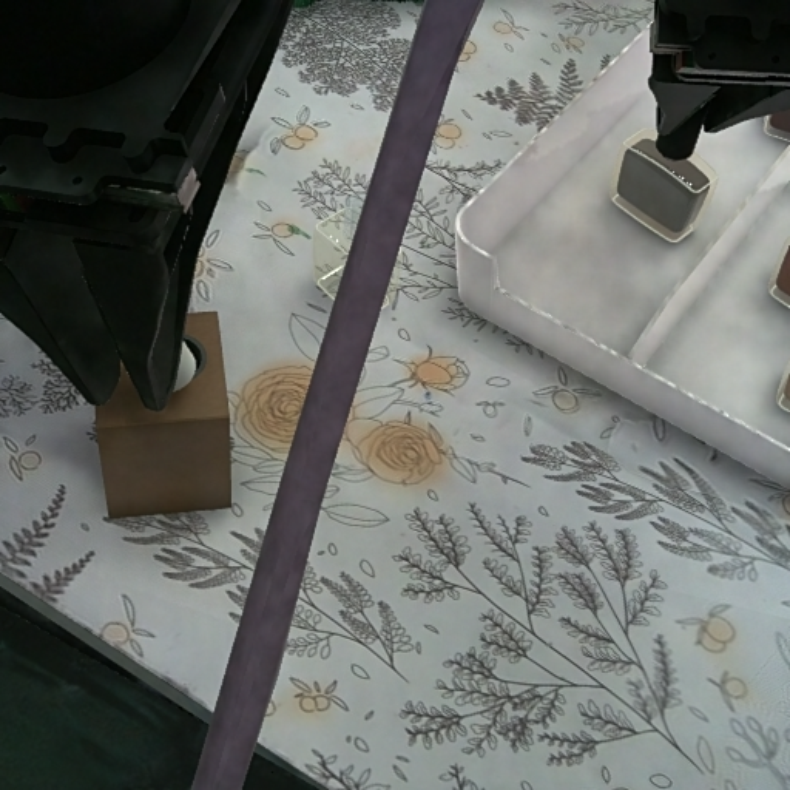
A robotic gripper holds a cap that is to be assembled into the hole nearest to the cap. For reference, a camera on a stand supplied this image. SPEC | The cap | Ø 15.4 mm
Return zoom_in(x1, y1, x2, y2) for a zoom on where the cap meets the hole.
zoom_in(90, 310, 250, 470)
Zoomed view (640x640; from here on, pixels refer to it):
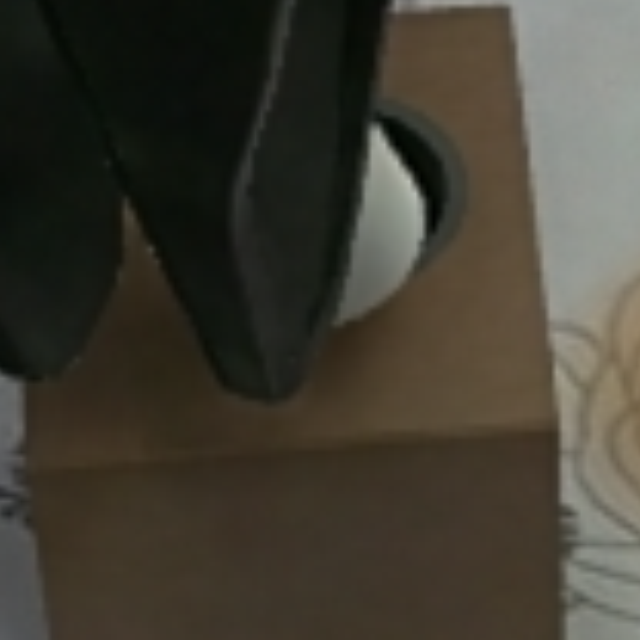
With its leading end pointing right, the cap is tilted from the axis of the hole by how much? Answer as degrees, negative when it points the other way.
17
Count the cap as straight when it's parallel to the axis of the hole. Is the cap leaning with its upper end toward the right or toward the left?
Its upper end is leaning toward the left.
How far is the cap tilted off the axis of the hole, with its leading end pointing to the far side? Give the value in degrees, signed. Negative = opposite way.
8
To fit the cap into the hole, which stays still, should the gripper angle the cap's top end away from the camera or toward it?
Angle the top end 8 degrees away from the camera.
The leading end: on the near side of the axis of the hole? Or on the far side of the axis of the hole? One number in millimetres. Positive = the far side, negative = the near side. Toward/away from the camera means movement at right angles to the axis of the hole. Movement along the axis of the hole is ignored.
-10.2
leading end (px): [330, 243]
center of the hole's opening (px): [332, 191]
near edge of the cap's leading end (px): [340, 328]
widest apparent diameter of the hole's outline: 232 px
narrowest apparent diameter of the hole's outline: 173 px
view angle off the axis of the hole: 40°
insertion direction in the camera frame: [-0.08, 0.63, 0.78]
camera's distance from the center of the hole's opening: 43.1 cm
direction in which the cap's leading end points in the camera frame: [0.19, 0.47, 0.86]
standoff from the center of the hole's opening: 5.9 mm
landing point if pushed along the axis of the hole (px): [333, 292]
